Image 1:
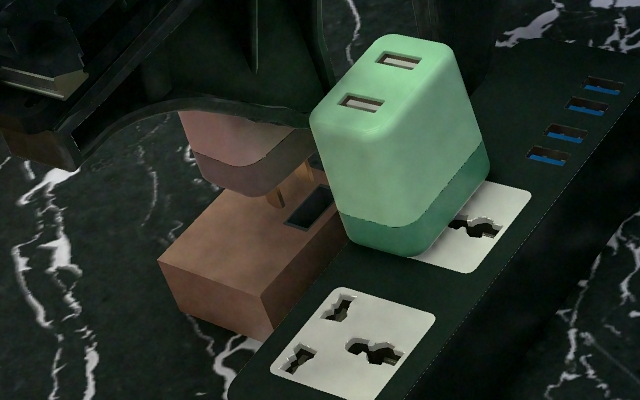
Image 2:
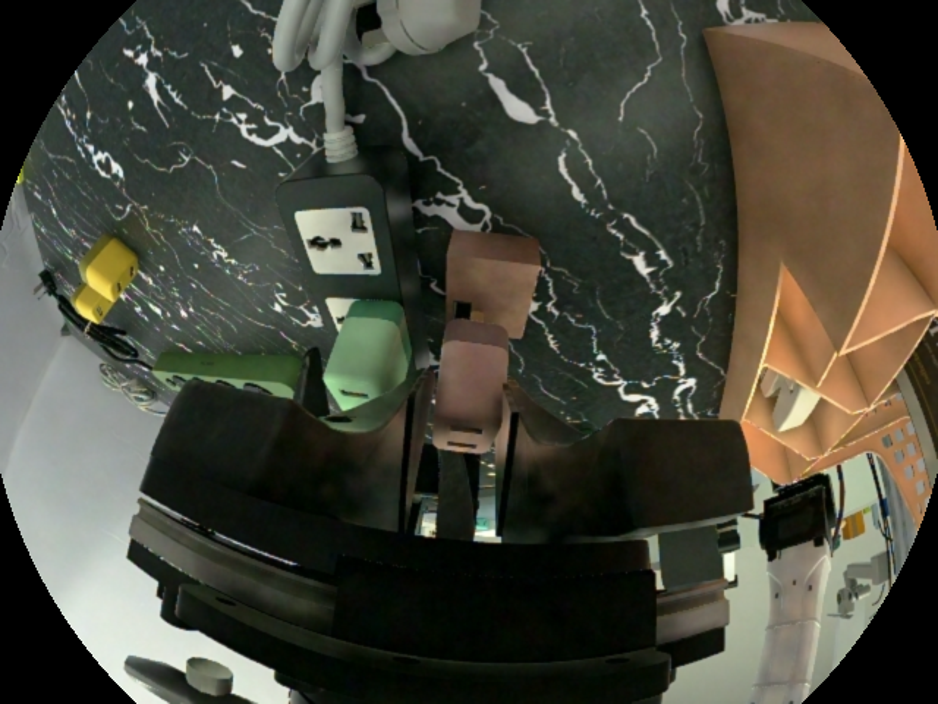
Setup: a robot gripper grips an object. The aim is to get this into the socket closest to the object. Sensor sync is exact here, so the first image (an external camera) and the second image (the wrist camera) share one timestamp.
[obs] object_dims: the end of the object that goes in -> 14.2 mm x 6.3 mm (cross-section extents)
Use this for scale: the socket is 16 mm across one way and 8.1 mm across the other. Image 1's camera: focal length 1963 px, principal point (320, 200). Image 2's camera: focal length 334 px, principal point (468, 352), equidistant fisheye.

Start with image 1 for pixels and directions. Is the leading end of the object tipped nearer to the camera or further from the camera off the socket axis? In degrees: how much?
Nearer, 2 deg
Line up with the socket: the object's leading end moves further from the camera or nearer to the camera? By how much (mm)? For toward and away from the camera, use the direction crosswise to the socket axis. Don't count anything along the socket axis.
Nearer, 5.9 mm
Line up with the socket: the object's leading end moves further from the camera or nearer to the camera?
Nearer
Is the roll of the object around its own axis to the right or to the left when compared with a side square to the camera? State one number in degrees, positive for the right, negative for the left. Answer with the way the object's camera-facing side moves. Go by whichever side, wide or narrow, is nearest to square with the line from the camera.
34
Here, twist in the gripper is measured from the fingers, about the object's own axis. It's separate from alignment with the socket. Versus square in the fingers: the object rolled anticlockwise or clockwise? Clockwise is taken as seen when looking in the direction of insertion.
Clockwise
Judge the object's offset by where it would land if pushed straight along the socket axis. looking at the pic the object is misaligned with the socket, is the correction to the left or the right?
to the right
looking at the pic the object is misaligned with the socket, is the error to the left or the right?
to the left
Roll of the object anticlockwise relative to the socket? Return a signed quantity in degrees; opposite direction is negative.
-4
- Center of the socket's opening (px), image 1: (313, 207)
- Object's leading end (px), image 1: (292, 193)
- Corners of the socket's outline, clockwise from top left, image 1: (319, 186), (340, 193), (307, 228), (286, 221)
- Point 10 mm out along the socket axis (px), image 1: (303, 181)
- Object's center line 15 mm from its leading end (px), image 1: (277, 154)
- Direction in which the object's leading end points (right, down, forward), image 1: [0.27, 0.75, 0.60]
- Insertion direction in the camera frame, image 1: [0.27, 0.73, 0.63]
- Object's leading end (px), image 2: (475, 320)
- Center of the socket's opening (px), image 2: (461, 314)
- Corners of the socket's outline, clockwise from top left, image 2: (454, 302), (470, 303), (468, 325), (453, 324)
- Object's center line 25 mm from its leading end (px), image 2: (471, 362)
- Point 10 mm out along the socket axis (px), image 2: (459, 329)
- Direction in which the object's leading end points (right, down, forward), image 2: [0.09, -0.81, 0.58]
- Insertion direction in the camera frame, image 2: [0.10, -0.79, 0.60]
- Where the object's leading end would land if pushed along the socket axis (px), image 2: (476, 316)
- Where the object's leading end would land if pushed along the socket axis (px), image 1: (294, 200)
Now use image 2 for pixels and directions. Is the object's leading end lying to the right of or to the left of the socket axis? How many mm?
Right, 7.3 mm
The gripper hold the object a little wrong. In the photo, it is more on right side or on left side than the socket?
Right side
